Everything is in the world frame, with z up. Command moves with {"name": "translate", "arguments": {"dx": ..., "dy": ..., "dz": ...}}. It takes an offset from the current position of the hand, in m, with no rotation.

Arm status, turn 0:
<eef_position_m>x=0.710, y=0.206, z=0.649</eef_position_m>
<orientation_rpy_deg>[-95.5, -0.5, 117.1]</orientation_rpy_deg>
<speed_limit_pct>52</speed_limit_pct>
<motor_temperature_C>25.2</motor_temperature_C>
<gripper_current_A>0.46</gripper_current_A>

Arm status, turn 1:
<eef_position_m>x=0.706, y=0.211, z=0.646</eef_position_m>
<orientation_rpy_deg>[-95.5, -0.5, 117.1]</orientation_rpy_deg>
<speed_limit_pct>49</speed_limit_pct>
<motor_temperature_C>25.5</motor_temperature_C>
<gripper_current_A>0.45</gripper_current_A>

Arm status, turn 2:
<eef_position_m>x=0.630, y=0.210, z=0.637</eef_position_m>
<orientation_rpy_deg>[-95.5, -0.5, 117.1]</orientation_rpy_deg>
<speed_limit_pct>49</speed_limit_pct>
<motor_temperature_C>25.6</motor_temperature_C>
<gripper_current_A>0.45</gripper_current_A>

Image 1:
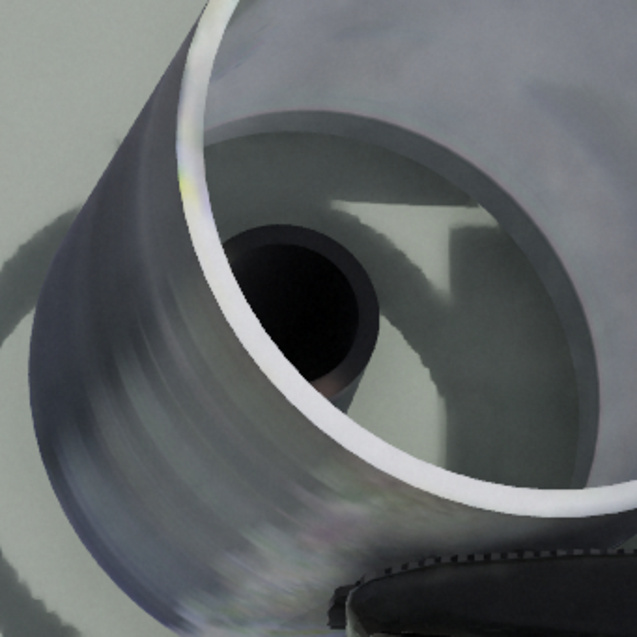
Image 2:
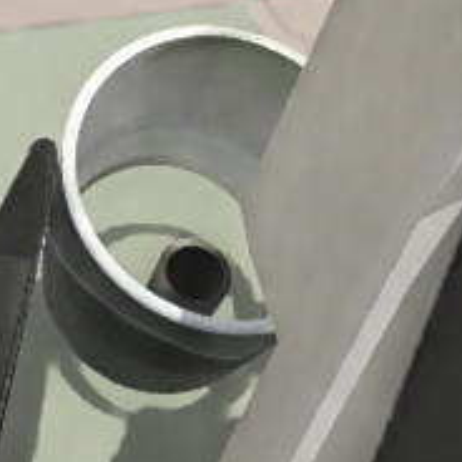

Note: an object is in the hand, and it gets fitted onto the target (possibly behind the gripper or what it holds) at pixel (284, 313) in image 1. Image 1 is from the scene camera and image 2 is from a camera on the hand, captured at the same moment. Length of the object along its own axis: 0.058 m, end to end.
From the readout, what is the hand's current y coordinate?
0.210
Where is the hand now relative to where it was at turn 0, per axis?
x=-0.080, y=0.004, z=-0.012
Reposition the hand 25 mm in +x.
{"name": "translate", "arguments": {"dx": 0.025, "dy": 0.000, "dz": 0.000}}
